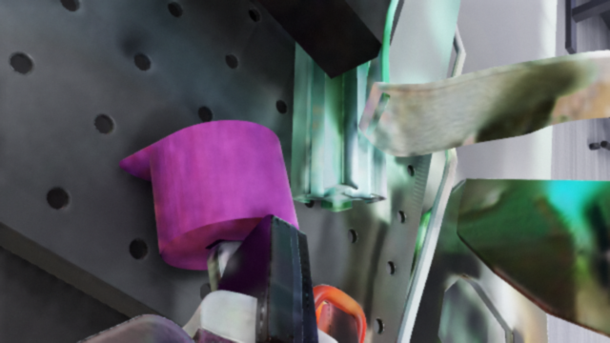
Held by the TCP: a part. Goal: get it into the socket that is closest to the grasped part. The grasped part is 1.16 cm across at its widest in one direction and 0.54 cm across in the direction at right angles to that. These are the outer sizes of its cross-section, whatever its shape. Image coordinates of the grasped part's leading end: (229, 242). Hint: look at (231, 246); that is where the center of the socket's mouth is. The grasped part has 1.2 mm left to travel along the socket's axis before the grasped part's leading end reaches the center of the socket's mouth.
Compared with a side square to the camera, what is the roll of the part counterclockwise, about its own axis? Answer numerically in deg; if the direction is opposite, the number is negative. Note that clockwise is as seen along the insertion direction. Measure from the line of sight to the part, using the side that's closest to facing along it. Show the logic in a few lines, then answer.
Across its leading end, its midline runs from (211, 243) to (246, 242)
Square to the camera, that would run from (209, 246) to (249, 239)
So it's rolled about 31° clockwise
Answer: -31
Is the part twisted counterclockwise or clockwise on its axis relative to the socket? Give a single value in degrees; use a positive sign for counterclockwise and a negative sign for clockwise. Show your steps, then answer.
Across its leading end, its midline runs from (211, 243) to (246, 242)
Matched to the socket, that would run from (213, 242) to (244, 243)
So it's rolled about 10° counterclockwise
Answer: 10
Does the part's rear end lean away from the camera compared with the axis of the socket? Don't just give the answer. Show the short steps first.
If it were straight, the part would be seen about 70° from end-on
It's seen about 76° from end-on
Its rear end leans 76 - 70 = 6° away from the camera, so its leading end points towards the camera
Answer: Yes
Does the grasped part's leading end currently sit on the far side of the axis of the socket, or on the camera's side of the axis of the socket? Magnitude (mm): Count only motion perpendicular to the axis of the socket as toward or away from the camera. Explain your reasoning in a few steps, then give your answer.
Leading end at (229, 242), socket at (231, 246)
Gap along the axis ≈ 1.2 mm
Pushed straight in, it lands at (228, 238)
Its miss has a component of 8.3 px towards the camera
Scale that way ≈ 1.38 px/mm
Offset = 8.3 / 1.38 = 6.0 mm
Answer: Camera's side, 6.0 mm
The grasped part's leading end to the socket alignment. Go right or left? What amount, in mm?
Right, 0.3 mm
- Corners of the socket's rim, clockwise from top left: (203, 248), (218, 238), (258, 243), (242, 252)
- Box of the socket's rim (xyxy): [203, 238, 258, 252]
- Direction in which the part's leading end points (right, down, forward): [-0.20, -0.92, 0.33]
